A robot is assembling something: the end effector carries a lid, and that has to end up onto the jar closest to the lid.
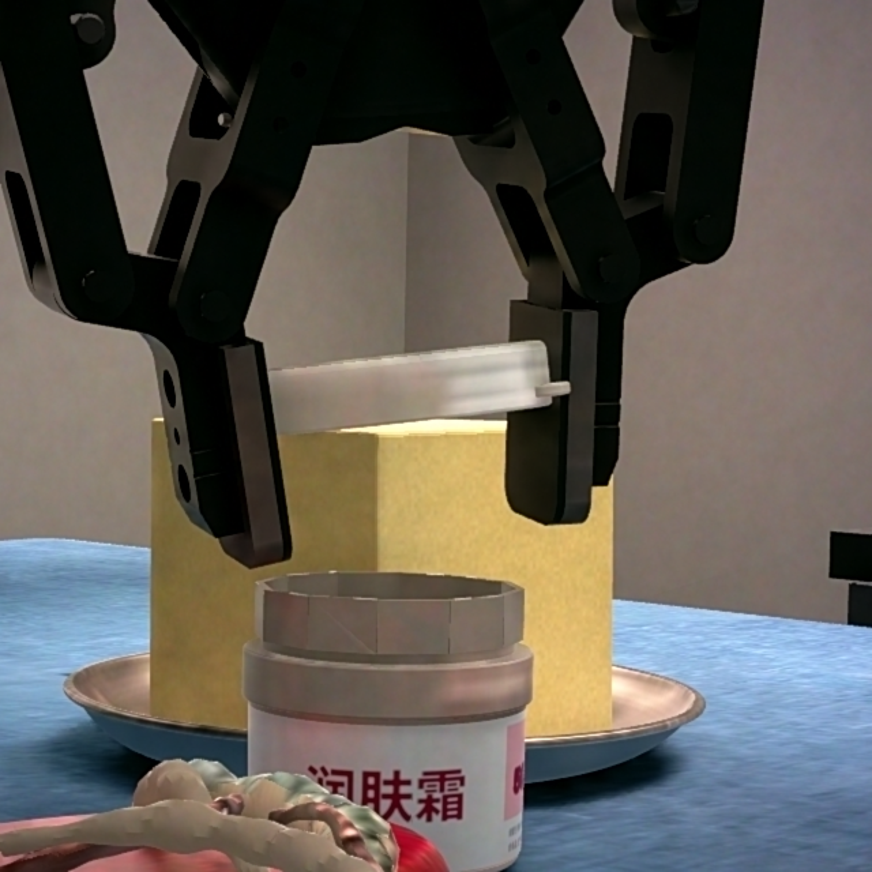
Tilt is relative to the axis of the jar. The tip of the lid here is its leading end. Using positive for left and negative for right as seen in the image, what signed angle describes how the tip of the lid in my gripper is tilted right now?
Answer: -7°

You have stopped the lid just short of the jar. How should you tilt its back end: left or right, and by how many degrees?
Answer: Right, 7°

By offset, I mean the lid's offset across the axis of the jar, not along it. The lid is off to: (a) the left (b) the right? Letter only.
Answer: b
